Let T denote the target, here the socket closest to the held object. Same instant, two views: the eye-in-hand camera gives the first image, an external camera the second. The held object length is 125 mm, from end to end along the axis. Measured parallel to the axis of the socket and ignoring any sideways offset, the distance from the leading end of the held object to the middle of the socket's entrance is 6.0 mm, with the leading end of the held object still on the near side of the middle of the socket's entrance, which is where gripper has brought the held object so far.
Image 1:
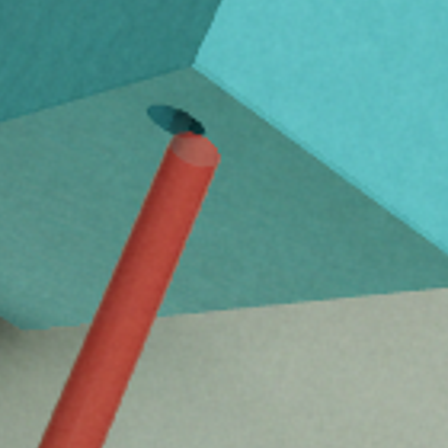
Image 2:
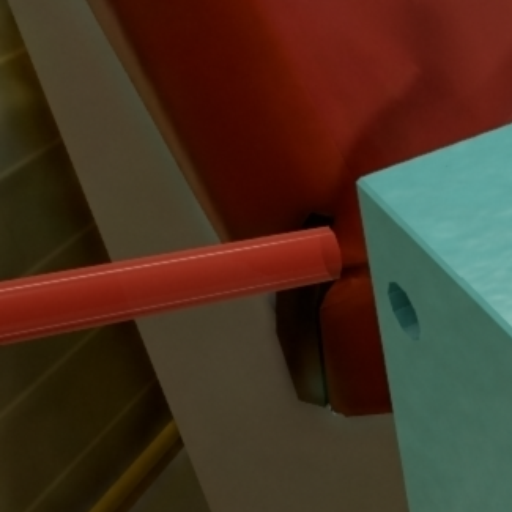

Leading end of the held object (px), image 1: x=194, y=149
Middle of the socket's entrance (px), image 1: x=176, y=121
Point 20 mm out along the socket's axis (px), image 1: x=102, y=283
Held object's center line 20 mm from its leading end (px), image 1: x=127, y=309
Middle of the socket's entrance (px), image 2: x=403, y=311
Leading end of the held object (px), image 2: x=330, y=253
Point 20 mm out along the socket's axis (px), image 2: x=217, y=390
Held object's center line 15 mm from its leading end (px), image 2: x=171, y=282
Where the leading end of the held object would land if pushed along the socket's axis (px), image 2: x=386, y=231
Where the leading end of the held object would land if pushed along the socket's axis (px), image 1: x=216, y=100
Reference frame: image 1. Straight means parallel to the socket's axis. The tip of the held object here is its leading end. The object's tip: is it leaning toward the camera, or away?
away
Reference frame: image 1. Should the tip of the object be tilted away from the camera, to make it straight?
No
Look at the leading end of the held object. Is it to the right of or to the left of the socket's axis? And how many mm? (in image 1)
Right, 3.0 mm
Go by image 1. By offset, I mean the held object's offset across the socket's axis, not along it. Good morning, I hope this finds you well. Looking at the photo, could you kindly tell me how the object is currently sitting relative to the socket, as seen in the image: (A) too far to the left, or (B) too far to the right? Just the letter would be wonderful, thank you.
B
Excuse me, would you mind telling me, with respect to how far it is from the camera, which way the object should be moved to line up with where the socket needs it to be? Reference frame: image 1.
Farther from the camera
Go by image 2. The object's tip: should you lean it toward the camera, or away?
toward
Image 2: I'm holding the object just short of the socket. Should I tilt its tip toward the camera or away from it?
Toward the camera.
